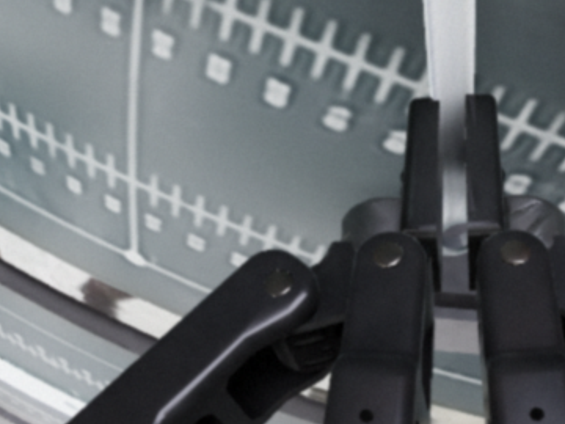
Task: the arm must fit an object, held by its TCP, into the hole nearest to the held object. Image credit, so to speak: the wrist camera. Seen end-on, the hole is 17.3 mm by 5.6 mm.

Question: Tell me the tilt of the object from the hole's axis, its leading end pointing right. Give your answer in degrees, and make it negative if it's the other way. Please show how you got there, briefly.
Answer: Leading end at (456, 249)
50 mm back along its center line: (451, 112)
If it were straight, that would be at (449, 109)
The difference has a component of 2.5 px right
At about 4.49 px/mm, that's 2.5 / 4.49 = 0.6 mm
Its rear end leans asin(0.6 / 50) = 1° that way, so its leading end points left
Answer: -1
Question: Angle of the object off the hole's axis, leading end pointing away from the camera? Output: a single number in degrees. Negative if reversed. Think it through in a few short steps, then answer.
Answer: If it were straight, the object would be seen about 38° from end-on
It's seen about 37° from end-on
Its rear end leans 38 - 37 = 1° closer to the camera, so its leading end points farther from the camera
Answer: 1
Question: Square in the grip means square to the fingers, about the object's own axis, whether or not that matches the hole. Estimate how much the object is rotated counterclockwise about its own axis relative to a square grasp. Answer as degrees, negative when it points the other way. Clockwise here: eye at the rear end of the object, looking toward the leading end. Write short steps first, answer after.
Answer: Across its leading end, its midline runs from (440, 252) to (472, 245)
Square in the fingers, that would run from (440, 249) to (472, 249)
So it's rolled about 14° counterclockwise
Answer: 14
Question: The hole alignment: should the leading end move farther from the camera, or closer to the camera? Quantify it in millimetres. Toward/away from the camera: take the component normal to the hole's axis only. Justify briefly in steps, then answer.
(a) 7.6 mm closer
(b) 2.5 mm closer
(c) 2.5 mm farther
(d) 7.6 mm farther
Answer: Leading end at (456, 249), hole at (456, 300)
Gap along the axis ≈ 21.9 mm
Pushed straight in, it lands at (459, 293)
Its miss has a component of 6.9 px farther from the camera
Scale that way ≈ 2.72 px/mm
Offset = 6.9 / 2.72 = 2.5 mm
Answer: b
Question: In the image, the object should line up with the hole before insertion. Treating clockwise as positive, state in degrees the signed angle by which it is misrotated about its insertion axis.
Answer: -21°
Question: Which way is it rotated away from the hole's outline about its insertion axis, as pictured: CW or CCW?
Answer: CCW
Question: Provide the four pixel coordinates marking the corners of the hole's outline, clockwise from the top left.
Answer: (429, 290), (486, 295), (484, 310), (426, 305)
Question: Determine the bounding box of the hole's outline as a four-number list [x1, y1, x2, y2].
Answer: [426, 290, 486, 310]
